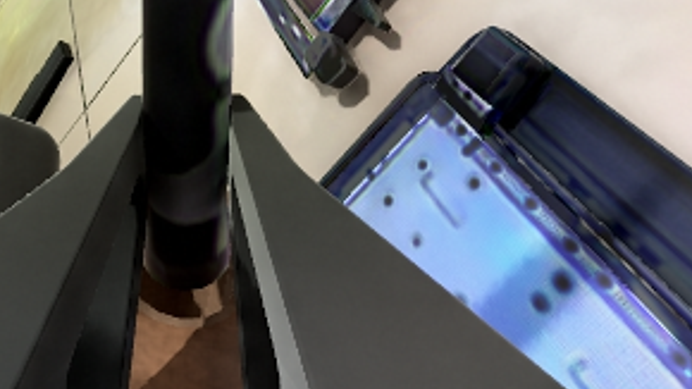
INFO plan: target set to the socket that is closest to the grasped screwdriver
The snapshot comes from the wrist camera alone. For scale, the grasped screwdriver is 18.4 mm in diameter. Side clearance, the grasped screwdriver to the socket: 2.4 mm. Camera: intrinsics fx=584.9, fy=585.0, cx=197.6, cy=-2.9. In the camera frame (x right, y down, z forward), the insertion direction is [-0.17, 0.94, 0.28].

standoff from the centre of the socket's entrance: 8 mm
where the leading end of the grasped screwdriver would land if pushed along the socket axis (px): [180, 288]
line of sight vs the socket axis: 48°
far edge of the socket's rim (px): [189, 240]

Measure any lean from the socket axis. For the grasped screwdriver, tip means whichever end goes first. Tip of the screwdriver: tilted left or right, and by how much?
Right by 8°

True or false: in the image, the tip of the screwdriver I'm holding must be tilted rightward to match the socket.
False
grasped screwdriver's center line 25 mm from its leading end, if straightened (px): [207, 155]
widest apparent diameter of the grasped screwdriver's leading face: 85 px
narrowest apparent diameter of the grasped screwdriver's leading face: 70 px

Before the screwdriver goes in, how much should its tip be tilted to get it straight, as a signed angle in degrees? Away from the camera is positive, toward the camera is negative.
-9°

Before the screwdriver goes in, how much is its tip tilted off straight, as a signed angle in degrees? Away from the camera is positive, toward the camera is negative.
+9°
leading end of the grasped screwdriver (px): [186, 257]
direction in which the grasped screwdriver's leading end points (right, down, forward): [-0.01, 0.91, 0.42]
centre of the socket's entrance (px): [182, 275]

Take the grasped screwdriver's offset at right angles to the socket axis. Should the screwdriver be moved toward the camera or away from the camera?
away from the camera
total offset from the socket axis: 4 mm
